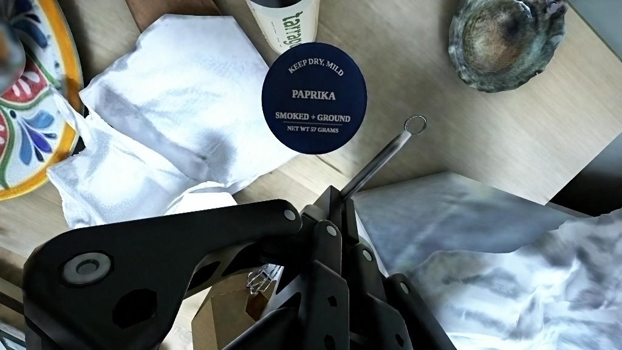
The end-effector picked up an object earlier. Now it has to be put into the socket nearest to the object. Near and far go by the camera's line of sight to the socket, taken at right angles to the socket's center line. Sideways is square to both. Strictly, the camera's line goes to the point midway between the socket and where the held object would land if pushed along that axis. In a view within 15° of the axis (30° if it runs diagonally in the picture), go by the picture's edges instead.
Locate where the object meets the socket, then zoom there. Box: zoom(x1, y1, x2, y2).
zoom(200, 230, 300, 330)
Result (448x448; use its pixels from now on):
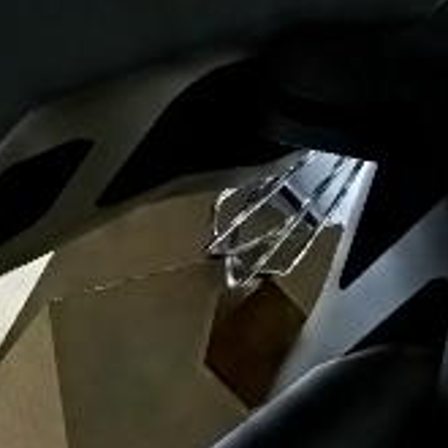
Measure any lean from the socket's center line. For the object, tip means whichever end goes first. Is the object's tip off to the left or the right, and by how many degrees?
The left, 2°
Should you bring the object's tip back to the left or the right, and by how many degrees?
The right, 2°
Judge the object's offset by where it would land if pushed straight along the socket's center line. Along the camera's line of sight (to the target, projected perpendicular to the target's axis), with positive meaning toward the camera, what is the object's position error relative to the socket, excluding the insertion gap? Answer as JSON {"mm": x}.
{"mm": -1}
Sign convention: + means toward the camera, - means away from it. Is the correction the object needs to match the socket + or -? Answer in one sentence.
The correction is +.
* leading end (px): (227, 259)
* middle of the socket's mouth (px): (260, 340)
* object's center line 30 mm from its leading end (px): (305, 182)
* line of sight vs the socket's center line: 33 degrees
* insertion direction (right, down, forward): [-0.57, 0.71, 0.42]
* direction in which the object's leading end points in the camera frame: [-0.58, 0.69, 0.44]
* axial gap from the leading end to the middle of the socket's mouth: 5 mm
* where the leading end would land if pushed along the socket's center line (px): (216, 271)
